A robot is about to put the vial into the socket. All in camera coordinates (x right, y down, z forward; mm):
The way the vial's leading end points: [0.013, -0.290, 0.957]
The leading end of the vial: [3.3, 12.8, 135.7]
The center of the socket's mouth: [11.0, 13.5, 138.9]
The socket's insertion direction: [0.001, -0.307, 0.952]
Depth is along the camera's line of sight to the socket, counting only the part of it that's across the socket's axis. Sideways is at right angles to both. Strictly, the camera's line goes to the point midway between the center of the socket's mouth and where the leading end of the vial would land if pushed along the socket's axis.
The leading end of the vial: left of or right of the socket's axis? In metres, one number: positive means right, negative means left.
-0.007

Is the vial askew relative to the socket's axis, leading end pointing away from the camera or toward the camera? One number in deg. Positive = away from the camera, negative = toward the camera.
1

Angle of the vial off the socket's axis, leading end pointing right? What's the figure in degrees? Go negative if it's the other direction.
1

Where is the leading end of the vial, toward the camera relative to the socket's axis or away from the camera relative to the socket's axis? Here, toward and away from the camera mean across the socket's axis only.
Toward
